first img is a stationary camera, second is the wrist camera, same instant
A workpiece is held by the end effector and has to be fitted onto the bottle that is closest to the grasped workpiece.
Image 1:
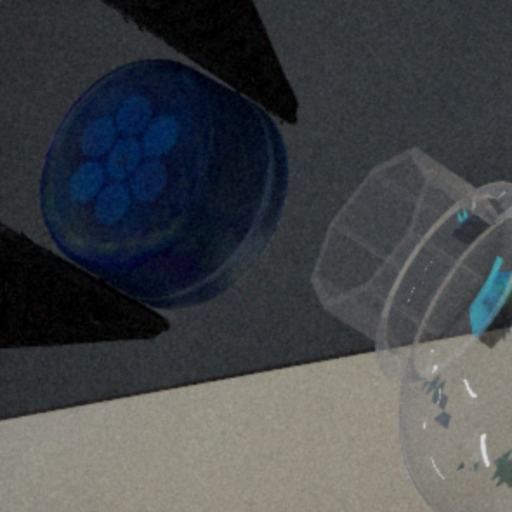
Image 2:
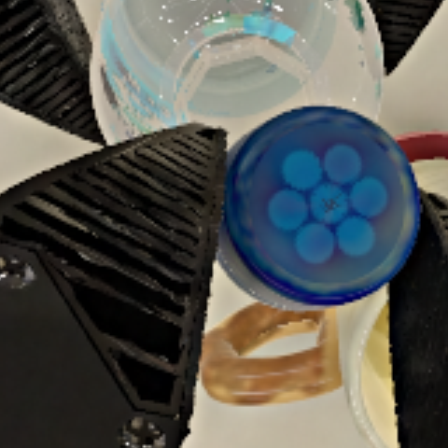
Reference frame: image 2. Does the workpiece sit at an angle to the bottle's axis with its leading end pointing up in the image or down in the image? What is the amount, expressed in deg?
23° down

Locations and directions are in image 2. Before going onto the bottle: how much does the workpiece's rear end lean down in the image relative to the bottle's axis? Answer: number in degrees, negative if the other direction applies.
-23

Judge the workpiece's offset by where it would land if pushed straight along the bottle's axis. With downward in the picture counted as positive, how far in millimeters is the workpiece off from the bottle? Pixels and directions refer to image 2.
+11.5 mm

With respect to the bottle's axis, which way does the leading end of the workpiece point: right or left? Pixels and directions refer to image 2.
left
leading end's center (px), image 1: (198, 202)
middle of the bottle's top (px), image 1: (370, 227)
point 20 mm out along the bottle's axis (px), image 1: (257, 151)
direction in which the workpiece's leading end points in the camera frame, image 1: [0.52, 0.35, 0.78]
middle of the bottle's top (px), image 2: (250, 119)
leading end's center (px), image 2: (300, 214)
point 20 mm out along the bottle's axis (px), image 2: (256, 148)
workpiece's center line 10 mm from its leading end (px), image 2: (317, 208)
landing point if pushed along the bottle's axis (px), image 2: (290, 181)
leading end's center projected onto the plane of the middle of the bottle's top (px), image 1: (309, 275)
